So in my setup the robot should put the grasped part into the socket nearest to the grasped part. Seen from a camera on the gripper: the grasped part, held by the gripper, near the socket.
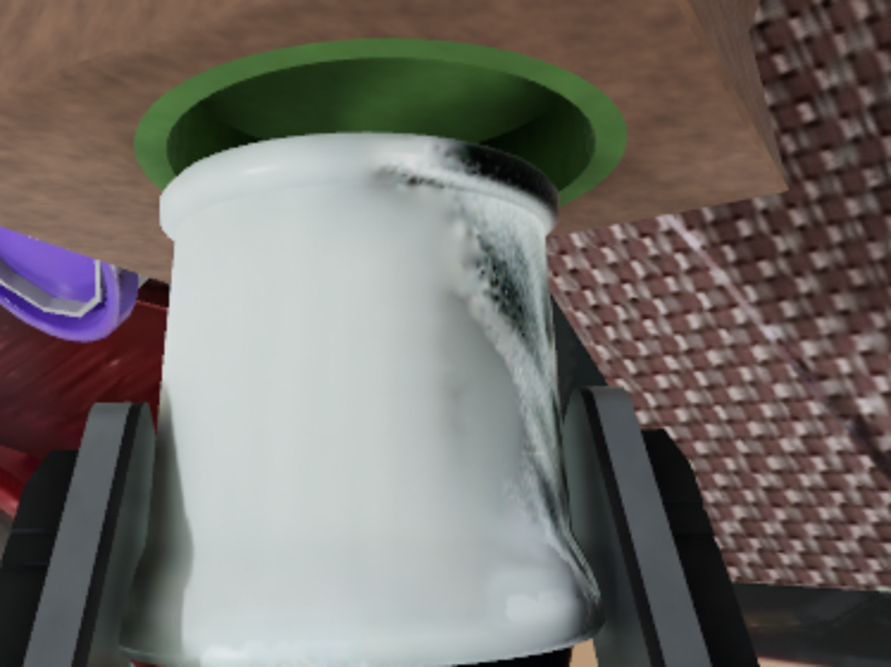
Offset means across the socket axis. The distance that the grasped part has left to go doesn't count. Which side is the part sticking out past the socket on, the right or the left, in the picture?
left

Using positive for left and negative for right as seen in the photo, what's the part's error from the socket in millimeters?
+3.4 mm

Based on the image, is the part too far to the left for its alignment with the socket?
Yes

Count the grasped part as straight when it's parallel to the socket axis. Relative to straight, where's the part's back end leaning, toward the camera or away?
It's leaning away from the camera.

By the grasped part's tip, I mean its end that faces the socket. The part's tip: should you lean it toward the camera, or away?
away

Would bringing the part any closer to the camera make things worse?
No
